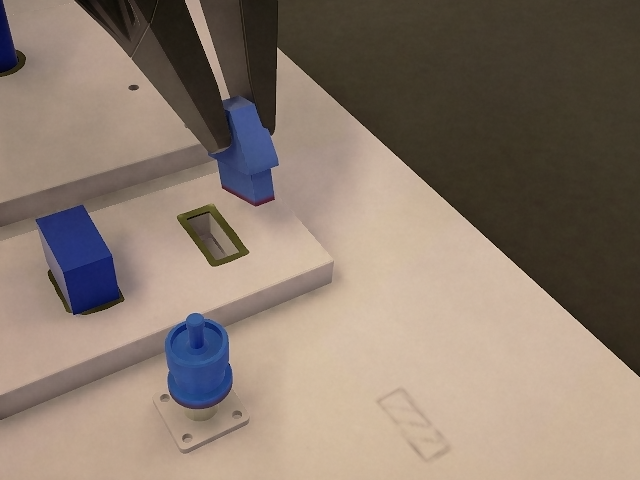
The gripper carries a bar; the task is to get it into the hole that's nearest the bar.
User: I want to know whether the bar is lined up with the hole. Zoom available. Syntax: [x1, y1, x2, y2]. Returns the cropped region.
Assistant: [100, 50, 360, 310]
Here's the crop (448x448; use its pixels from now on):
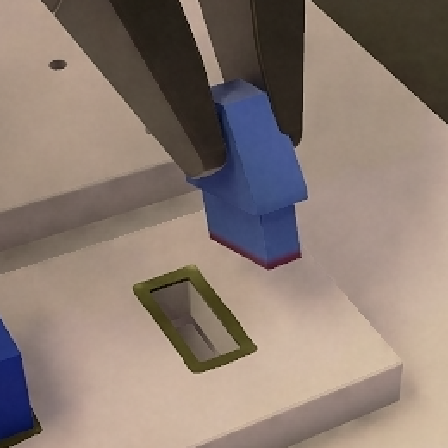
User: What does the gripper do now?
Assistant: Swing the bar's back end 6° right and 16° towards the camera, pivoting on its leading end. Roll it 6° clockwise, as seen from its back end. Shift the bar 10.1 mm left and 6.9 mm towards the camera. Then guide it straight in.
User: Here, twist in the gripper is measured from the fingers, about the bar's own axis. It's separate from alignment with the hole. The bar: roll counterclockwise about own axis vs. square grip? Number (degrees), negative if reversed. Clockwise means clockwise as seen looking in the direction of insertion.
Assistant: 8
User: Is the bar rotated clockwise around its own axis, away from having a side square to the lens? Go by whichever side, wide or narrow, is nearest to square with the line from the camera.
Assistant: No
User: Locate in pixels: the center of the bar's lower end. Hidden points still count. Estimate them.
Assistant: x=254, y=247
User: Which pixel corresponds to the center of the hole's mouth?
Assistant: x=194, y=318
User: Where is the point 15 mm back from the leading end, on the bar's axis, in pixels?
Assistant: x=242, y=160
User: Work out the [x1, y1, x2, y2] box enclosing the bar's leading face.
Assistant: [209, 226, 301, 270]
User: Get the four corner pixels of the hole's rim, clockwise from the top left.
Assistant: x=147, y=290, x=188, y=276, x=242, y=347, x=199, y=363
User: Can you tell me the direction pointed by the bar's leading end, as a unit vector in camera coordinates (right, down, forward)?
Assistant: [0.08, 0.88, 0.47]
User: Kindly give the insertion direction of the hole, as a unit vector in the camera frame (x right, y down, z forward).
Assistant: [-0.06, 0.73, 0.68]
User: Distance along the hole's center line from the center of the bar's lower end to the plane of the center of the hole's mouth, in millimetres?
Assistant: 8.8 mm
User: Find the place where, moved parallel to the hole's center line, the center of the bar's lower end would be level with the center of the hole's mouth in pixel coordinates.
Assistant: x=254, y=288
